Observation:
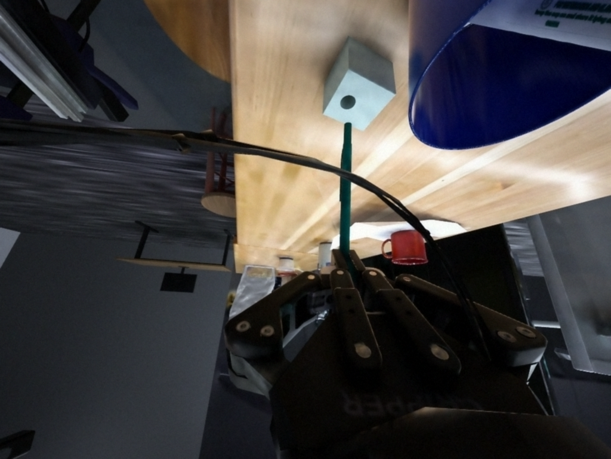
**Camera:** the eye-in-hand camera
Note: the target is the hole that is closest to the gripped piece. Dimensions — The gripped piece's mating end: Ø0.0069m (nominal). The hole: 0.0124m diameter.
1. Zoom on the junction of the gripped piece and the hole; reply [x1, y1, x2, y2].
[300, 60, 400, 160]
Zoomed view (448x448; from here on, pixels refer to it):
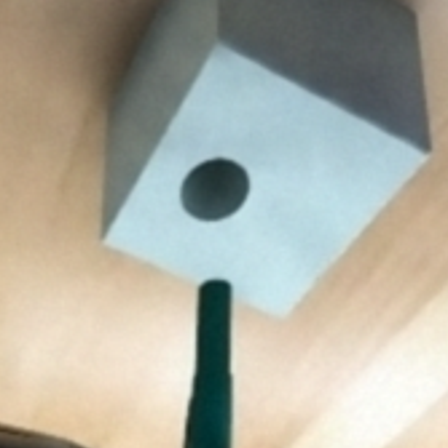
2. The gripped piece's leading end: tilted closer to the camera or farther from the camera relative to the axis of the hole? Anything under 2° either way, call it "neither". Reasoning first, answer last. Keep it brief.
If it were straight, the gripped piece would be seen about 43° from end-on
It's seen about 64° from end-on
Its tail end leans 64 - 43 = 21° farther from the camera, so its leading end points closer to the camera
Final answer: Closer
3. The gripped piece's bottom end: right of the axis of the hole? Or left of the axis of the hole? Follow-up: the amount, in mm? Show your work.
Leading end at (214, 285), hole at (214, 191)
Gap along the axis ≈ 20.5 mm
Pushed straight in, it lands at (214, 199)
Its miss has a component of 0.1 px left
Scale that way ≈ 5.67 px/mm
Offset = 0.1 / 5.67 = 0.0 mm
Final answer: 0.0 mm
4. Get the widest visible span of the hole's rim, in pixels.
72 px
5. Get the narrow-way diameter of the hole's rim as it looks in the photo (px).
60 px
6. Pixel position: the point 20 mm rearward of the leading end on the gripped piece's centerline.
(211, 400)
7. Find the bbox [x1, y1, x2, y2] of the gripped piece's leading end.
[197, 276, 232, 294]
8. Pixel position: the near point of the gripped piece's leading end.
(214, 276)
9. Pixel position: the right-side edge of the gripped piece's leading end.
(232, 284)
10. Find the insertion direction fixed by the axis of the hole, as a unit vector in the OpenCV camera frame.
[0.07, -0.95, 0.32]
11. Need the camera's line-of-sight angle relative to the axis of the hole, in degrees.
39°
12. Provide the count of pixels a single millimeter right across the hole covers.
5.7
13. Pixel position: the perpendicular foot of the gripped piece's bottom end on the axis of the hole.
(215, 277)
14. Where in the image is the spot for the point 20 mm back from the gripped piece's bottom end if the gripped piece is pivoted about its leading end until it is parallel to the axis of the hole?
(215, 377)
